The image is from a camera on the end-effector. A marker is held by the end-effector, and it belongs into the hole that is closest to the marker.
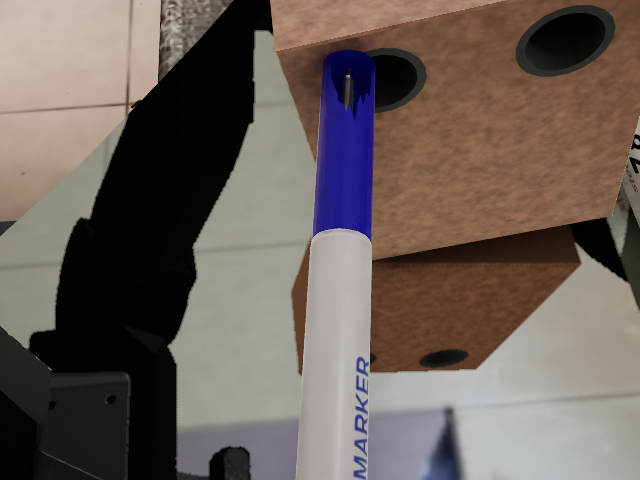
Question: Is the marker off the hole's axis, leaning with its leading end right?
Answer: yes
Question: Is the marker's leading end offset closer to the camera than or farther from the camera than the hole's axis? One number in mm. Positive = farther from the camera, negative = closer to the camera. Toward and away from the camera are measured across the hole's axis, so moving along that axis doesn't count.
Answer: -7.3
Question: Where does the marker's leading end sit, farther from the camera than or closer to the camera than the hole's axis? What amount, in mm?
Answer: 7.3 mm closer
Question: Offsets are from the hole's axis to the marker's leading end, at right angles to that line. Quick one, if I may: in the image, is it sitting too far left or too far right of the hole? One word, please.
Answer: left
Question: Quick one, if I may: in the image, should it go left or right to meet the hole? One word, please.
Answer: right
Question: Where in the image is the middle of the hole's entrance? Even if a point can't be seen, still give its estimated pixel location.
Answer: (379, 82)
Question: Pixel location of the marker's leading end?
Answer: (348, 66)
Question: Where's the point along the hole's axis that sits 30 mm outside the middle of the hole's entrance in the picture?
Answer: (402, 208)
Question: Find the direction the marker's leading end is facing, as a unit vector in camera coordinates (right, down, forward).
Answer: [0.05, -0.88, 0.47]
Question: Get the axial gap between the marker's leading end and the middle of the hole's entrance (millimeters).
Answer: 0.9
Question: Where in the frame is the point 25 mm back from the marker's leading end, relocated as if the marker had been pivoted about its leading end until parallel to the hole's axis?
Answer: (366, 172)
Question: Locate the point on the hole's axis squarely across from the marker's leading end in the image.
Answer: (379, 85)
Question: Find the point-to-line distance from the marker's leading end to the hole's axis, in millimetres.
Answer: 9.0
